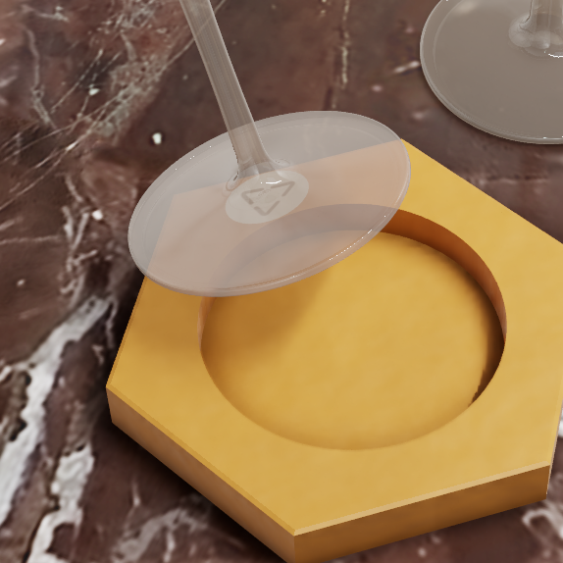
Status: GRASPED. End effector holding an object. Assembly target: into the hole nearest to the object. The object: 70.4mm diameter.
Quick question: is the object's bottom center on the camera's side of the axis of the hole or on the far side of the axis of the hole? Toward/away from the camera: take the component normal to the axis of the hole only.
far side
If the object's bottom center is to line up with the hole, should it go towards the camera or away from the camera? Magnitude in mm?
22 mm towards
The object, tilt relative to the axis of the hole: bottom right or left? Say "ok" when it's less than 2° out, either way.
right
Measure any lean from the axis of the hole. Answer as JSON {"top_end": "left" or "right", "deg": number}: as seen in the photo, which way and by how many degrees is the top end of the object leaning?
{"top_end": "left", "deg": 14}
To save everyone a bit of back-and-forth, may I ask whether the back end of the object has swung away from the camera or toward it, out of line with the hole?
Away
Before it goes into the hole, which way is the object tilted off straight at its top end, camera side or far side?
Far side
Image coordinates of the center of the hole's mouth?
(351, 321)
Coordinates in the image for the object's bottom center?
(269, 203)
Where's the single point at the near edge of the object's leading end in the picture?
(260, 293)
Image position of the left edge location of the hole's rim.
(197, 327)
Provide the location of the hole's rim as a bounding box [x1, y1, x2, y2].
[197, 203, 506, 450]
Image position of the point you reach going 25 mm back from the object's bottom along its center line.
(237, 117)
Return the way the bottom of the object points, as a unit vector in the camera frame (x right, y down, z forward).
[0.28, 0.76, 0.59]
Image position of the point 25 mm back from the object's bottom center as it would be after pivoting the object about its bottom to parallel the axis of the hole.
(264, 132)
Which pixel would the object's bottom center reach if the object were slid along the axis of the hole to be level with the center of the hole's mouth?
(272, 255)
